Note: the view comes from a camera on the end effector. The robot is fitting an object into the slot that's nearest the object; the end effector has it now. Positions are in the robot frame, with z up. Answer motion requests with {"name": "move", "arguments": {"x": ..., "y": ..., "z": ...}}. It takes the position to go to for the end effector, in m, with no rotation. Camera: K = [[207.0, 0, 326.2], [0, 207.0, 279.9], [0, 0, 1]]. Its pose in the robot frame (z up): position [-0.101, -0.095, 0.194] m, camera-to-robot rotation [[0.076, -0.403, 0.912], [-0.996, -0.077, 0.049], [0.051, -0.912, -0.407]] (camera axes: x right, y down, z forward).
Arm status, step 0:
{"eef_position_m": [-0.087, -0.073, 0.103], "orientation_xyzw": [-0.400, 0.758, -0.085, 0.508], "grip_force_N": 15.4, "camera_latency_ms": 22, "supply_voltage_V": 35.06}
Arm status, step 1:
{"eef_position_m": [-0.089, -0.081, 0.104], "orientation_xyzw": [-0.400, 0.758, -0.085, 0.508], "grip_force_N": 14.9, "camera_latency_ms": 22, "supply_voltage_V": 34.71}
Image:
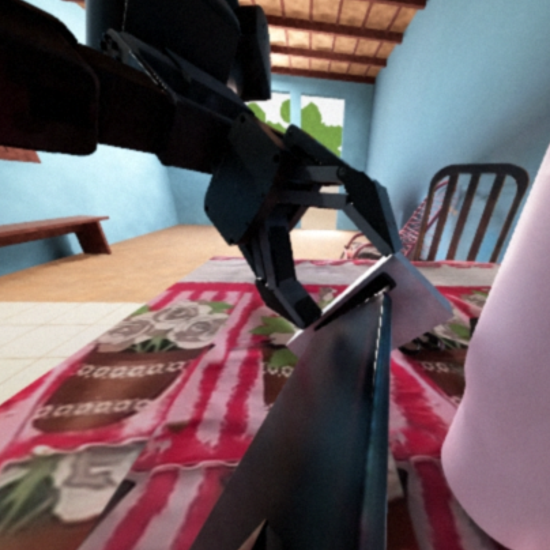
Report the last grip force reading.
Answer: 14.9 N
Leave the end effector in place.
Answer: {"name": "move", "arguments": {"x": -0.089, "y": -0.081, "z": 0.104}}
